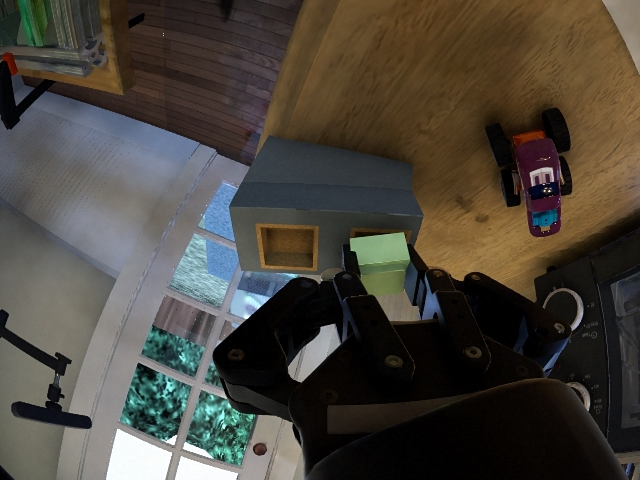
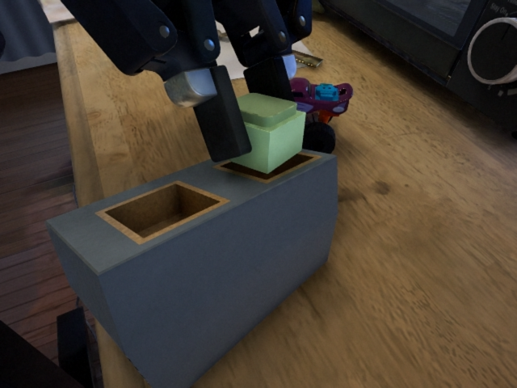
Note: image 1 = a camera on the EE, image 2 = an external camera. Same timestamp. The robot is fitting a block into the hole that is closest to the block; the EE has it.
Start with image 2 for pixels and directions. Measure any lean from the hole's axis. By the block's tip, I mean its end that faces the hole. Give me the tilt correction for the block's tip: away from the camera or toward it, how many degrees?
Toward the camera, 7°

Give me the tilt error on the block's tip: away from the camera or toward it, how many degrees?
Away from the camera, 7°

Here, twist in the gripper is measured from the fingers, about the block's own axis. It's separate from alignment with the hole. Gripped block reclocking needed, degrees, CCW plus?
-9°

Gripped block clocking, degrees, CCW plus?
+9°

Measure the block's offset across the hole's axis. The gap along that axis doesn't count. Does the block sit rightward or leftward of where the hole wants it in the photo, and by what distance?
Leftward, 4 mm

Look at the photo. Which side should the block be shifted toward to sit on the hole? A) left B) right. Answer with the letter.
B

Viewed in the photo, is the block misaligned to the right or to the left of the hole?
Left

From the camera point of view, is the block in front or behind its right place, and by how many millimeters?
Behind, 3 mm

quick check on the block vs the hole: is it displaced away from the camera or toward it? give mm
away from the camera, 3 mm

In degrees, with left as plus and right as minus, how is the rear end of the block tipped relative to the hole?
-8°

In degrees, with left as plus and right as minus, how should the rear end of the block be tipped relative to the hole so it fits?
+8°

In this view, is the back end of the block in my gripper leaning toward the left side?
No

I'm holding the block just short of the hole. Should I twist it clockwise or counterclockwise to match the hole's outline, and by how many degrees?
Clockwise, 12 degrees.
